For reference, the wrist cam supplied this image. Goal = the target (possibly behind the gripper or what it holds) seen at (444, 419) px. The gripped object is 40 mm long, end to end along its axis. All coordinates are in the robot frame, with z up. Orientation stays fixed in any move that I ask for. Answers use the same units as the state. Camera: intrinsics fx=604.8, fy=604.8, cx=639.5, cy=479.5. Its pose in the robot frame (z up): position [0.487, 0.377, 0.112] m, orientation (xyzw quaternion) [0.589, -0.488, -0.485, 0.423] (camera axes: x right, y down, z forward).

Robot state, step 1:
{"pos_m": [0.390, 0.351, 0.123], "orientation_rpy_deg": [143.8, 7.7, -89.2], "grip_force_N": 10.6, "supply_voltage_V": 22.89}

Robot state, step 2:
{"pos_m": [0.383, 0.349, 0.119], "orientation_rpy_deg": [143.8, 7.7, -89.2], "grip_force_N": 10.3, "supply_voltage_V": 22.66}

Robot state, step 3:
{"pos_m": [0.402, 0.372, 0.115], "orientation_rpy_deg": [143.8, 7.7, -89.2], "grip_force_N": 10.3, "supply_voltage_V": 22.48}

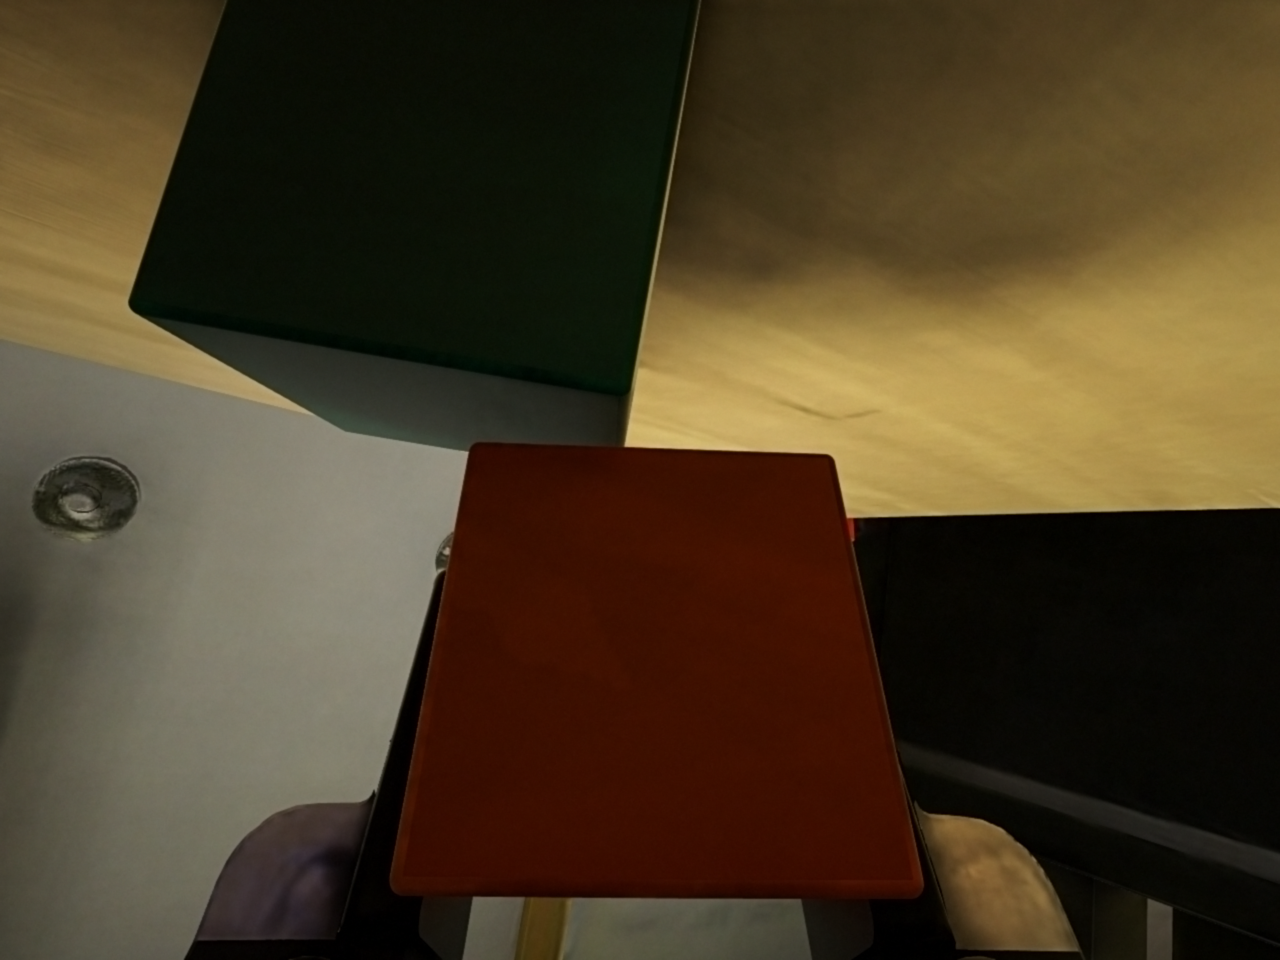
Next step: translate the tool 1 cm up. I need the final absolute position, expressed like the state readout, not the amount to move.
[0.402, 0.372, 0.125]

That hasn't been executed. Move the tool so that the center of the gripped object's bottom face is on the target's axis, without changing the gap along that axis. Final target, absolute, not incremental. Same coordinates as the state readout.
[0.400, 0.402, 0.115]

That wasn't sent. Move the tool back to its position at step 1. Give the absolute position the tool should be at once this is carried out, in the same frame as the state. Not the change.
[0.390, 0.351, 0.123]
